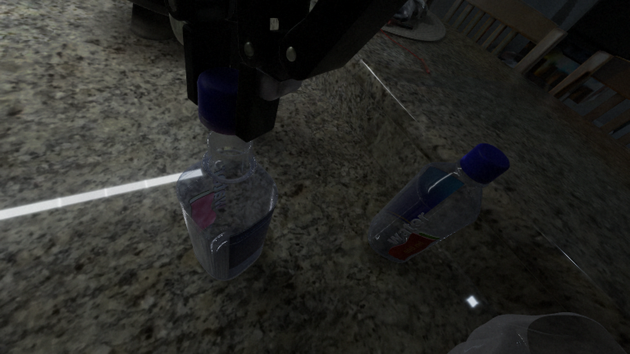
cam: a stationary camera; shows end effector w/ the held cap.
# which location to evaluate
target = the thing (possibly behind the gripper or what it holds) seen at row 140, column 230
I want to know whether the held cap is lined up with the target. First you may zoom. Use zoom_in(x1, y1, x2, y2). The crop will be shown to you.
zoom_in(170, 70, 290, 190)
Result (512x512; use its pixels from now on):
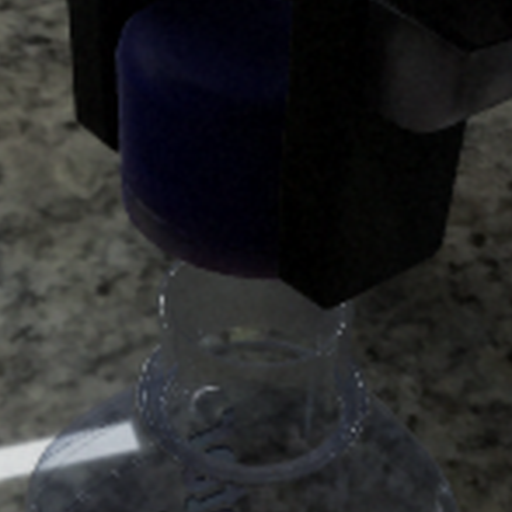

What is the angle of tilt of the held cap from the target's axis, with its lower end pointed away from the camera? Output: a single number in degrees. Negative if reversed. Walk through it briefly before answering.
If it were straight, the held cap would be seen about 49° from end-on
It's seen about 55° from end-on
Its back end leans 55 - 49 = 6° away from the camera, so its lower end points toward the camera
Answer: -6

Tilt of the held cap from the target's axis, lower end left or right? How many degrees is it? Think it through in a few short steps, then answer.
Lower end at (256, 204)
20 mm back along its center line: (263, 57)
If it were straight, that would be at (256, 65)
The difference has a component of 6.6 px right
At about 9.43 px/mm, that's 6.6 / 9.43 = 0.7 mm
Its back end leans asin(0.7 / 20) = 2° that way, so its lower end points left
Answer: 2° left

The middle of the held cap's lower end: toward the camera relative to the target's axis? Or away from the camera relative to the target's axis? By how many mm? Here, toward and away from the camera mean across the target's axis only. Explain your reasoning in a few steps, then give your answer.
Lower end at (256, 204), target at (258, 302)
Gap along the axis ≈ 13.3 mm
Pushed straight on, it lands at (255, 279)
Its miss has a component of 22.4 px away from the camera
Scale that way ≈ 5.26 px/mm
Offset = 22.4 / 5.26 = 4.3 mm
Answer: 4.3 mm away
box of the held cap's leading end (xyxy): [122, 136, 379, 281]
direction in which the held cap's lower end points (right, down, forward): [-0.28, 0.67, 0.69]
